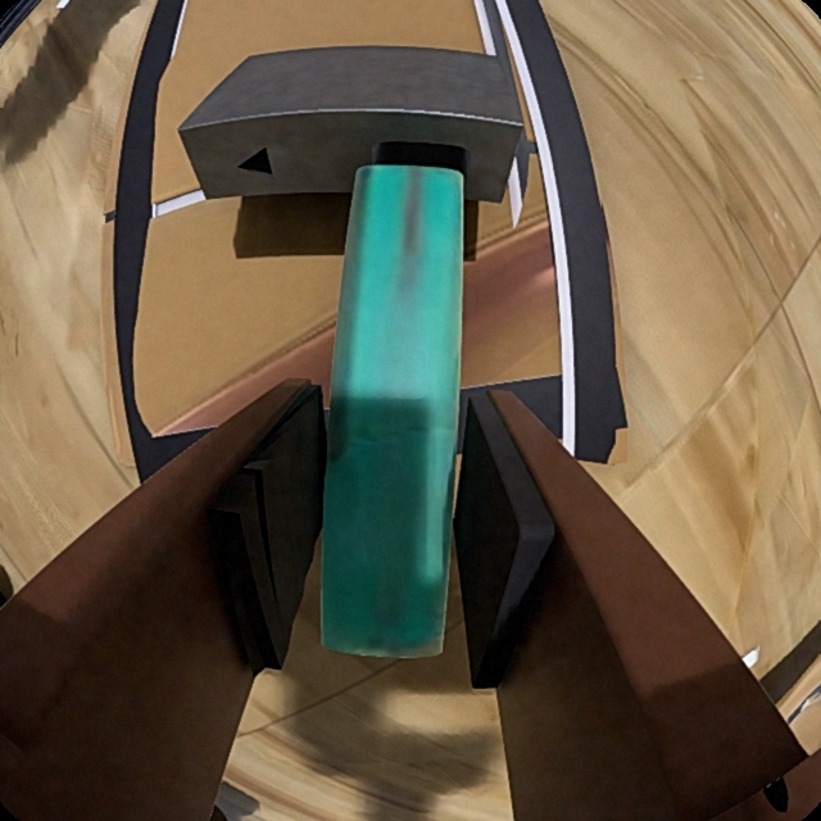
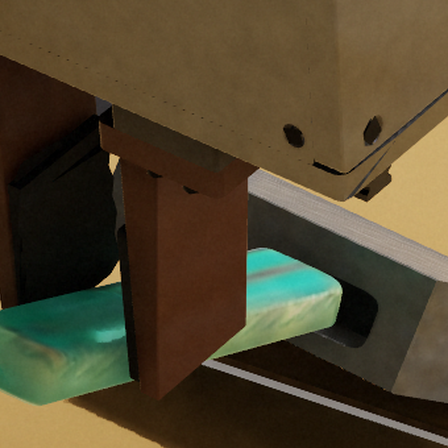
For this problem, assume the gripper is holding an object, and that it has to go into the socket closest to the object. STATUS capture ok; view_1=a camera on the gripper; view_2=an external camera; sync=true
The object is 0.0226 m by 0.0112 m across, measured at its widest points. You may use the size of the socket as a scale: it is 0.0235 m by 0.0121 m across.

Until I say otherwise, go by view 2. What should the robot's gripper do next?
Swing the object's rear end 15° up in the image and 3° toward the camera, pivoting on its leading end. Shift the object 2.7 mm down in the image and 1.8 mm toward the camera. Then guide it straight in.

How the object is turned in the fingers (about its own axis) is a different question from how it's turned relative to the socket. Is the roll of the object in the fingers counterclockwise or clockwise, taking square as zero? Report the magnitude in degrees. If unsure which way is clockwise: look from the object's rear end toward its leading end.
Clockwise, 1°
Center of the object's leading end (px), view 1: [409, 176]
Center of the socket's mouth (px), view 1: [421, 163]
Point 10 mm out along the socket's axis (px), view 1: [419, 186]
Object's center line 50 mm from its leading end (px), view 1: [394, 404]
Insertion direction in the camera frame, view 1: [0.05, -0.94, 0.35]
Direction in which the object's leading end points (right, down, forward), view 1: [0.06, -0.99, 0.09]
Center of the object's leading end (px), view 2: [299, 286]
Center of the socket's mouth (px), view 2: [325, 305]
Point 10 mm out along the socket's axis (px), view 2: [301, 300]
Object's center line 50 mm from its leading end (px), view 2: [151, 324]
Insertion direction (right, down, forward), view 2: [0.48, 0.13, 0.87]
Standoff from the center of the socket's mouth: 9.2 mm
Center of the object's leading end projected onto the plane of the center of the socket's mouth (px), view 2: [321, 290]
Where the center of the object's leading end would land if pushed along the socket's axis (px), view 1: [411, 155]

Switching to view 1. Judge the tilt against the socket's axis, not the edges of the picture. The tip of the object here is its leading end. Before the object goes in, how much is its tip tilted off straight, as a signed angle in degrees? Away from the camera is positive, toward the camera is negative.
-15°

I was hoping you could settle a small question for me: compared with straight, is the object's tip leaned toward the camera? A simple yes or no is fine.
Yes
